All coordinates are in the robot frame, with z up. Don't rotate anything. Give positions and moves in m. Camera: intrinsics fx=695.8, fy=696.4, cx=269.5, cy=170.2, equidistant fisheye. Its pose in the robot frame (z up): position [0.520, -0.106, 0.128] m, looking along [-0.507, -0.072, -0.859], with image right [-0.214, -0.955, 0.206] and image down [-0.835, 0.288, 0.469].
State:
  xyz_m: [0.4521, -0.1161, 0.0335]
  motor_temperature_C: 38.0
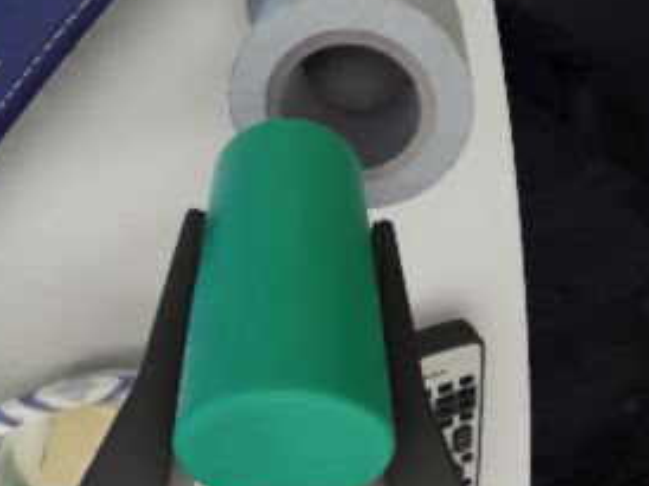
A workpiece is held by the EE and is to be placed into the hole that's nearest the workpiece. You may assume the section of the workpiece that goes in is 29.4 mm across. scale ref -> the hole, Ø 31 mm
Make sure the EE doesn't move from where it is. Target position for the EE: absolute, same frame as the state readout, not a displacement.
[0.4521, -0.1161, 0.0335]
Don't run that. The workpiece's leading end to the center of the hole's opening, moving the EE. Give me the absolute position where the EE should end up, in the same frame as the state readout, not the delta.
[0.4545, -0.1345, 0.0172]
